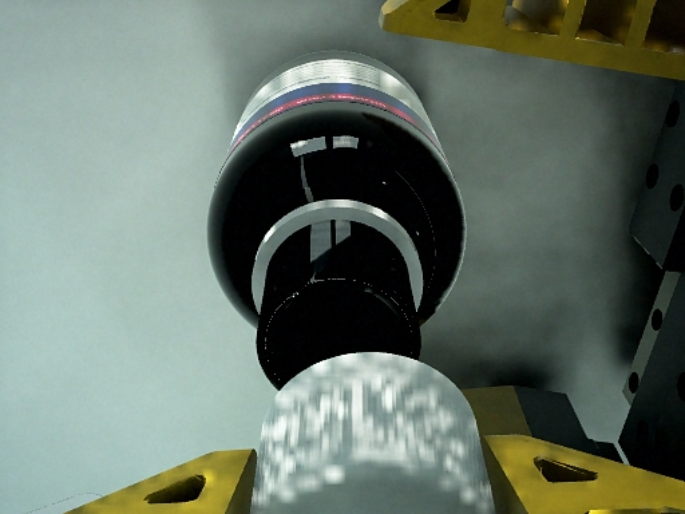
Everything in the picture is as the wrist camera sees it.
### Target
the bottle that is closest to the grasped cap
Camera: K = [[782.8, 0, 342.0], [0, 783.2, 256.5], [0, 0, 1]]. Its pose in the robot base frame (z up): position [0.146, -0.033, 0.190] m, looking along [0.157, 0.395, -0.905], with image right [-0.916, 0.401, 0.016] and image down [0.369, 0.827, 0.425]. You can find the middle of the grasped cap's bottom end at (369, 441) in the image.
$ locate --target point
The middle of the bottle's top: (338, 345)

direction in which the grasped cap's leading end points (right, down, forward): [0.01, -0.44, 0.90]
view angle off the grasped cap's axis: 40 deg
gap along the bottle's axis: 14.1 mm
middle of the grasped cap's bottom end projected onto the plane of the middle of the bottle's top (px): (364, 378)
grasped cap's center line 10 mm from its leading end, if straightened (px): (373, 496)
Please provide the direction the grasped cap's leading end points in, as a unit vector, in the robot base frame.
[-0.03, -0.01, -1.00]
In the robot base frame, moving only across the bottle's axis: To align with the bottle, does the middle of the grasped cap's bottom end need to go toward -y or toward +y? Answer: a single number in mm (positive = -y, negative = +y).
6.7
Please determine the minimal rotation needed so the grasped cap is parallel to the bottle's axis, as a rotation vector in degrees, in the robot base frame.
[1, -2, 0]
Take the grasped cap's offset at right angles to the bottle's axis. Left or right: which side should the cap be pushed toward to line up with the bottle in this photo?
left
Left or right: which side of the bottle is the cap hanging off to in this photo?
right
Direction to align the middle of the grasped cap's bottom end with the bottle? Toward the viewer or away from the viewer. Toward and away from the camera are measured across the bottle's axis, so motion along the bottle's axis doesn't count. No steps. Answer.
toward
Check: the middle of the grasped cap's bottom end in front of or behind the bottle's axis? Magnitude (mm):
5.9 mm behind
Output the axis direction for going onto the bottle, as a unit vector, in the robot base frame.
[0.00, 0.00, -1.00]
